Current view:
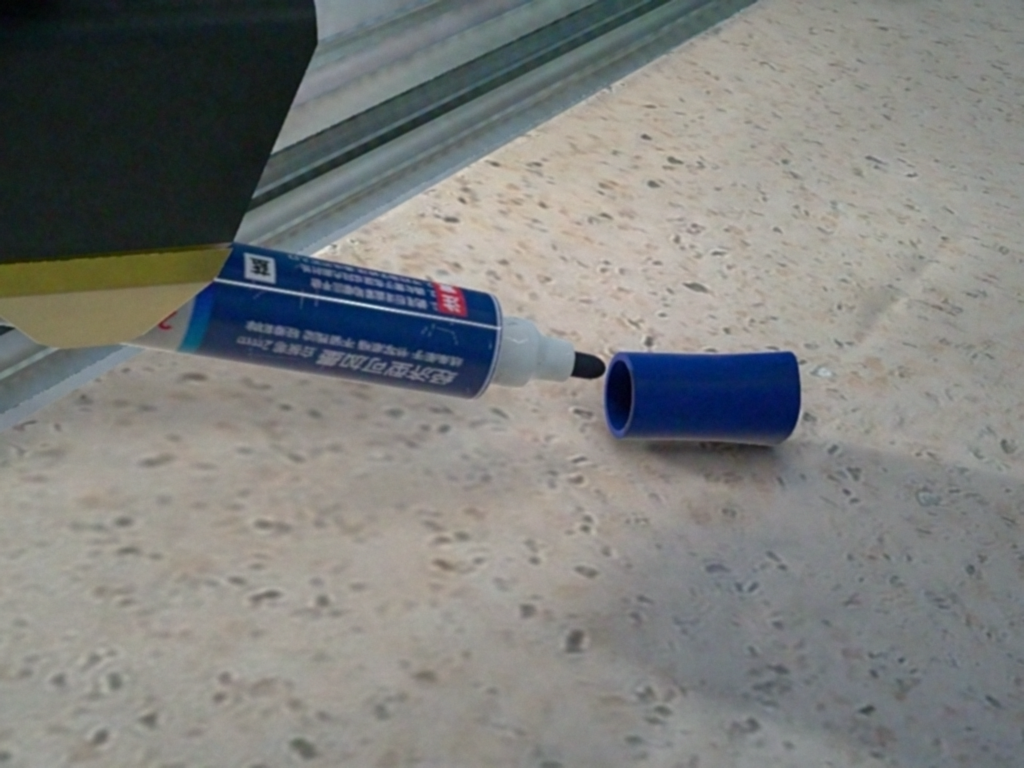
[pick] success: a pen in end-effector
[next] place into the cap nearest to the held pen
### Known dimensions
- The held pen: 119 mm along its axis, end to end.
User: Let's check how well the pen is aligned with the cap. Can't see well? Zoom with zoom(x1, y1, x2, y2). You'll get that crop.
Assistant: zoom(430, 210, 740, 520)
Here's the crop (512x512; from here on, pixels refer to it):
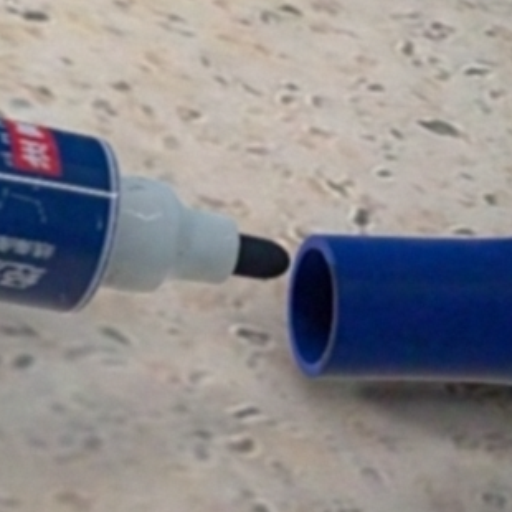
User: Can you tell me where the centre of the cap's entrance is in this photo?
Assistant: [311, 306]
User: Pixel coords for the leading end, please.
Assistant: [289, 263]
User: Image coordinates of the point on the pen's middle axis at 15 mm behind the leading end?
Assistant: [161, 240]
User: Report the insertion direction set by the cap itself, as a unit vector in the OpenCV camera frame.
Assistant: [0.95, 0.02, 0.31]
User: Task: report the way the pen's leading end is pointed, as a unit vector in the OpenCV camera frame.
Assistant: [0.91, 0.16, 0.39]
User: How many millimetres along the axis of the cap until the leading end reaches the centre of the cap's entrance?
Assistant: 3.6 mm
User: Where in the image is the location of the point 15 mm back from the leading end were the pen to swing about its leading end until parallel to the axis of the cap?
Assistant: [154, 260]
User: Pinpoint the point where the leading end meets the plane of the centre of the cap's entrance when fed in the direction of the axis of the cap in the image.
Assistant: [321, 264]
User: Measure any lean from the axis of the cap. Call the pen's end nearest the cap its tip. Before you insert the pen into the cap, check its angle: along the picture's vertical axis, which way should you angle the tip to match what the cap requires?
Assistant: Up
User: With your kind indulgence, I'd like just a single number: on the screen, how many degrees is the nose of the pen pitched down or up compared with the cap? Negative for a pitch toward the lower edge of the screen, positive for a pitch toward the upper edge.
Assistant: -7.8°
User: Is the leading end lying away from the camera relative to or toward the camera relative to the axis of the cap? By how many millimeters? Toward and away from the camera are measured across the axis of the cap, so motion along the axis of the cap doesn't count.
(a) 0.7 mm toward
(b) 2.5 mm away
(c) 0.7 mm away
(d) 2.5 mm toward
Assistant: d
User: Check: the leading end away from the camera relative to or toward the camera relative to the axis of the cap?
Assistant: toward
